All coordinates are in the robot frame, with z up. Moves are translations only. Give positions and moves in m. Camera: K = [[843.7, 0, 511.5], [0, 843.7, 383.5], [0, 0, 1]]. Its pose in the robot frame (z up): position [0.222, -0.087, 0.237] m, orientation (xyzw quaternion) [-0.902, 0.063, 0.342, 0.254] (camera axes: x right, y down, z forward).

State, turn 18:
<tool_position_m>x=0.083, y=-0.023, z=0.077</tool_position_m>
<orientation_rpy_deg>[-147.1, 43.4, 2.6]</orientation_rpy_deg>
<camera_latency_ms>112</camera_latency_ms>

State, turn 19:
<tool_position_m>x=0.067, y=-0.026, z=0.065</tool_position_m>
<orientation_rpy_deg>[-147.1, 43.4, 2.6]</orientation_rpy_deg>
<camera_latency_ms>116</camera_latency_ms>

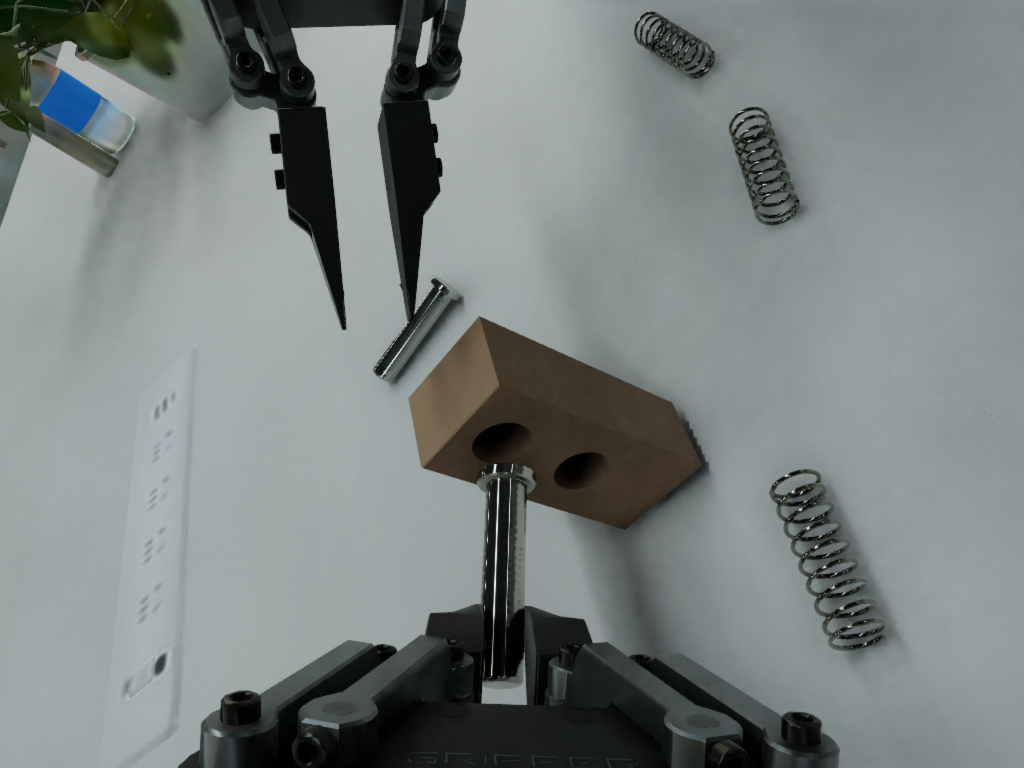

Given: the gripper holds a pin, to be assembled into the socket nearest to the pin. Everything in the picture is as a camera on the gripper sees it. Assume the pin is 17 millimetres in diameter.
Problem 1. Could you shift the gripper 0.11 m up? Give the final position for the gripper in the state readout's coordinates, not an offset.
x=0.067, y=-0.026, z=0.175
